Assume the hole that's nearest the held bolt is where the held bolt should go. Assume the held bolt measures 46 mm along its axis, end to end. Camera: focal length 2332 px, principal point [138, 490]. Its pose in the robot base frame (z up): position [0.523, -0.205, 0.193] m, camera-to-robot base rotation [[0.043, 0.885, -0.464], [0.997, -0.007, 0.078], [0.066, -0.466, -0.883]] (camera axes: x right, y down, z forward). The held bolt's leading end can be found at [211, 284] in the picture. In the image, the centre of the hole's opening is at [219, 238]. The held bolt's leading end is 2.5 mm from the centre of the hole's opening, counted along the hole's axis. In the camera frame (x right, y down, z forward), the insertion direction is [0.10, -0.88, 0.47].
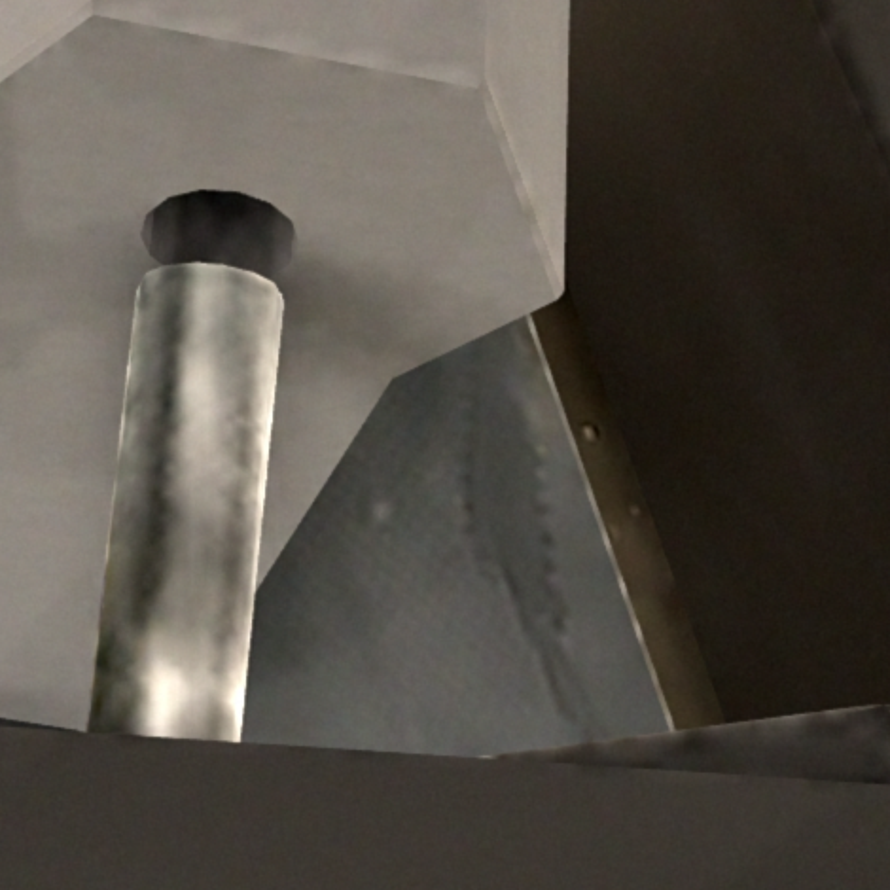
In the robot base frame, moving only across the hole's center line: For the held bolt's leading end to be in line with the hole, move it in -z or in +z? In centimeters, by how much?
+z, 0.08 cm
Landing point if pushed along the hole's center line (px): [215, 246]

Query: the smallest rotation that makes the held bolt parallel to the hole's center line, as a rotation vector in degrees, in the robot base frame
[-2, -14, 0]

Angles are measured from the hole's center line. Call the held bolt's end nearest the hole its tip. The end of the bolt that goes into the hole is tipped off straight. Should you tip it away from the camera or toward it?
away

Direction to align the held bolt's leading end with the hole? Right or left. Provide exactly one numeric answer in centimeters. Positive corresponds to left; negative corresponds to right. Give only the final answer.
-0.02

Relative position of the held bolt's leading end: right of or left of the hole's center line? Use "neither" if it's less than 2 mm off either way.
neither

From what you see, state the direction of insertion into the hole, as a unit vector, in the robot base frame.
[-0.99, 0.15, 0.00]
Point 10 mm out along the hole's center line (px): [203, 396]
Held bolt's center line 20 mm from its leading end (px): [172, 646]

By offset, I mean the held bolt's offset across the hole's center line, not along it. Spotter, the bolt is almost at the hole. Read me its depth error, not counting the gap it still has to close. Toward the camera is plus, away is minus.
-0.8 mm

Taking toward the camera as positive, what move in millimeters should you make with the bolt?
0.8 mm
